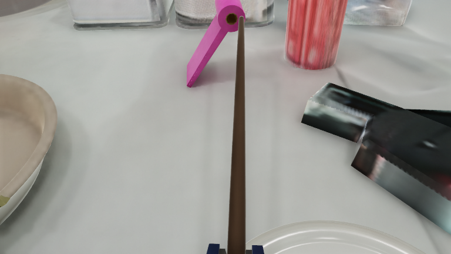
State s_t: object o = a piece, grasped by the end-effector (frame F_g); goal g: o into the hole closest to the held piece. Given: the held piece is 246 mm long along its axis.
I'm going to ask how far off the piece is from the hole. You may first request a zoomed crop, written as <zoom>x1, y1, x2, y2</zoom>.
<zoom>180, 0, 280, 100</zoom>
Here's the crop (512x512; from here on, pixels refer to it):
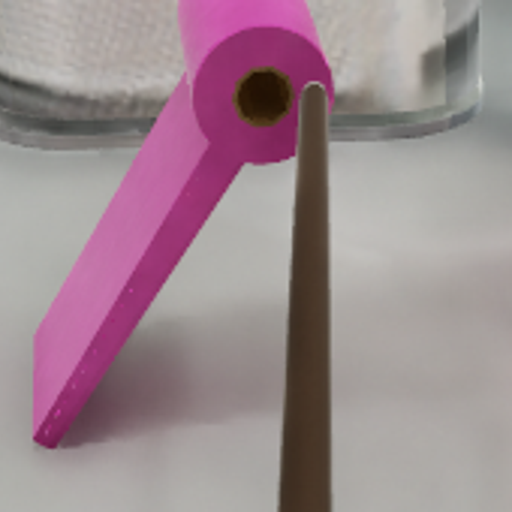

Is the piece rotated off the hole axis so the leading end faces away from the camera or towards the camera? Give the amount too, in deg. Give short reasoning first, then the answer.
Leading end at (314, 91)
50 mm back along its center line: (309, 304)
If it were straight, that would be at (364, 244)
The difference has a component of 45.3 px away from the camera
At about 7.4 px/mm, that's 45.3 / 7.4 = 6.1 mm
Its back end leans asin(6.1 / 50) = 7° that way, so its leading end points towards the camera
So: towards, 7 degrees

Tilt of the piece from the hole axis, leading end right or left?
right

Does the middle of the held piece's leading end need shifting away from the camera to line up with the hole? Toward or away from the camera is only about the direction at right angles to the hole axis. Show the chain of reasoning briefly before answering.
Leading end at (314, 91), hole at (263, 97)
Gap along the axis ≈ 10.4 mm
Pushed straight in, it lands at (305, 65)
Its miss has a component of 16.2 px towards the camera
Scale that way ≈ 6.56 px/mm
Offset = 16.2 / 6.56 = 2.5 mm
So: yes

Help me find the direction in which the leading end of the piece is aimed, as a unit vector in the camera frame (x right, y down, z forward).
[0.04, -0.75, 0.66]
